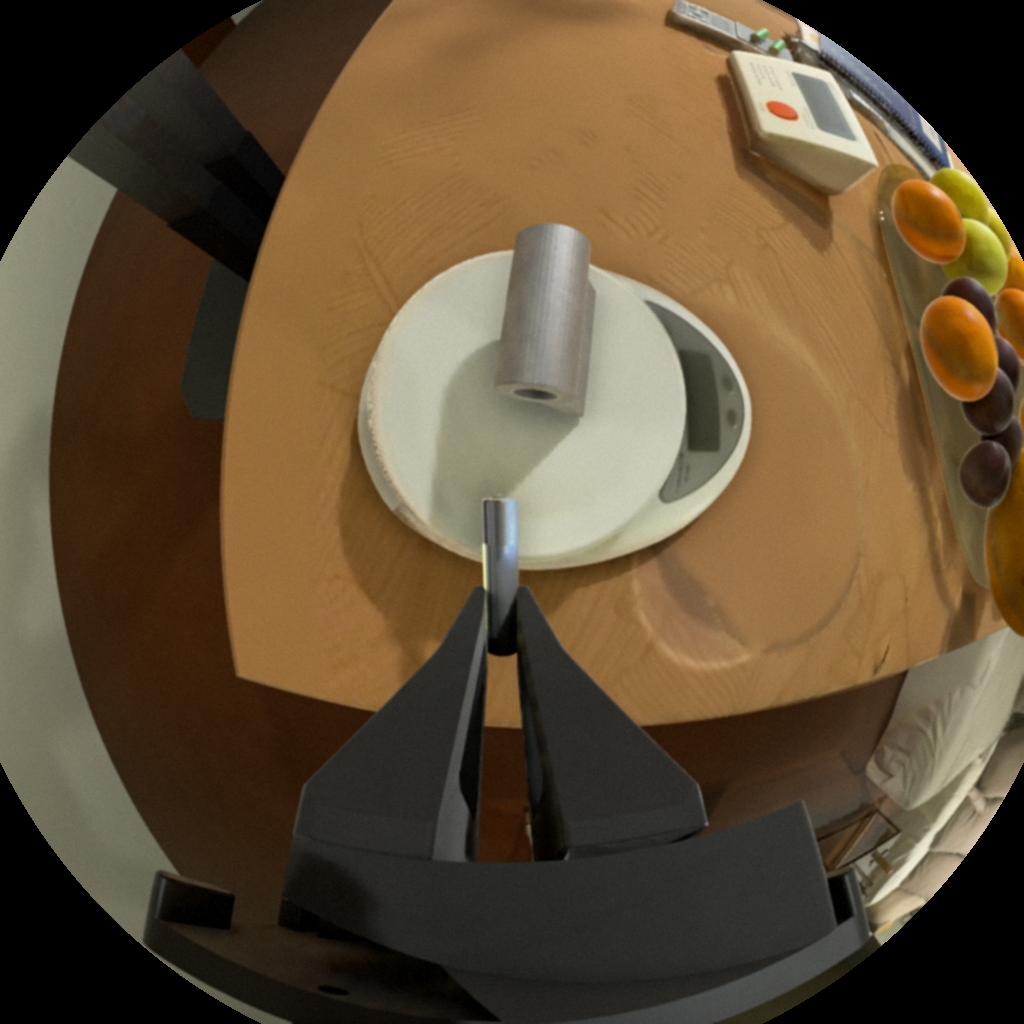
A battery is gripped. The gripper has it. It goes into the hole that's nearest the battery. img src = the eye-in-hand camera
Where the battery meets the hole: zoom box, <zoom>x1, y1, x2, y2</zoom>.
<zoom>350, 310, 630, 590</zoom>
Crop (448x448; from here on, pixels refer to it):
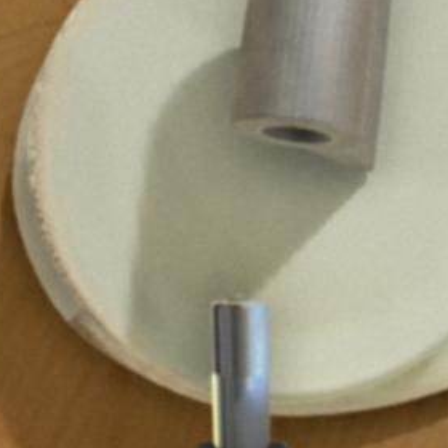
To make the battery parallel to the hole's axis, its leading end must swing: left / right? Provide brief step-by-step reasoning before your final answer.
Leading end at (238, 295)
20 mm back along its center line: (240, 413)
If it were straight, that would be at (224, 412)
The difference has a component of 15.9 px right
At about 5.87 px/mm, that's 15.9 / 5.87 = 2.7 mm
Its rear end leans asin(2.7 / 20) = 8° that way, so its leading end points left
Answer: right
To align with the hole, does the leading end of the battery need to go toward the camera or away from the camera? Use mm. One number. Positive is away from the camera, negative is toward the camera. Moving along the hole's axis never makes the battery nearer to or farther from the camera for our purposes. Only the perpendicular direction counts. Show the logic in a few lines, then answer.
Leading end at (238, 295), hole at (295, 135)
Gap along the axis ≈ 26.7 mm
Pushed straight in, it lands at (258, 137)
Its miss has a component of 7.1 px away from the camera
Scale that way ≈ 1.2 px/mm
Offset = 7.1 / 1.2 = 5.9 mm
Answer: -5.9
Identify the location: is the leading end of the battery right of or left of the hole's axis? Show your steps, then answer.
Leading end at (238, 295), hole at (295, 135)
Gap along the axis ≈ 26.7 mm
Pushed straight in, it lands at (258, 137)
Its miss has a component of 36.1 px left
Scale that way ≈ 6.19 px/mm
Offset = 36.1 / 6.19 = 5.8 mm
Answer: left
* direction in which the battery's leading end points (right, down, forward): [-0.01, -0.99, -0.10]
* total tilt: 8 degrees
